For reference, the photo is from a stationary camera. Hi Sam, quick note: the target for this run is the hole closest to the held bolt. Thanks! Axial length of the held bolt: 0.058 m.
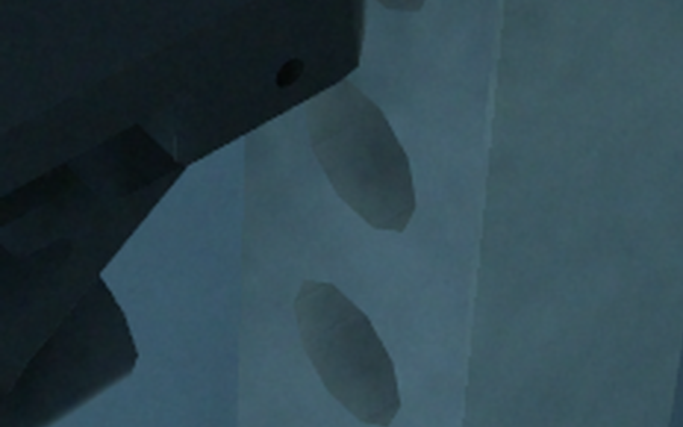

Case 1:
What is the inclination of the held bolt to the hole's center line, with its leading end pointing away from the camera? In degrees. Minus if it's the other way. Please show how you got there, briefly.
If it were straight, the held bolt would be seen about 67° from end-on
It's seen about 71° from end-on
Its rear end leans 71 - 67 = 4° away from the camera, so its leading end points toward the camera
Final answer: -4
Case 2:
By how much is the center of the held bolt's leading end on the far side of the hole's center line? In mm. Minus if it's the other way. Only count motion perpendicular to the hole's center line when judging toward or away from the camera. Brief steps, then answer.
Leading end at (87, 305), hole at (359, 153)
Gap along the axis ≈ 31.2 mm
Pushed straight in, it lands at (340, 165)
Its miss has a component of 21.8 px away from the camera
Scale that way ≈ 4.63 px/mm
Offset = 21.8 / 4.63 = 4.7 mm
Final answer: 4.7
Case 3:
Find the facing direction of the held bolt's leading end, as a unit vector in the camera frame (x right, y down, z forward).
[0.73, -0.50, 0.47]
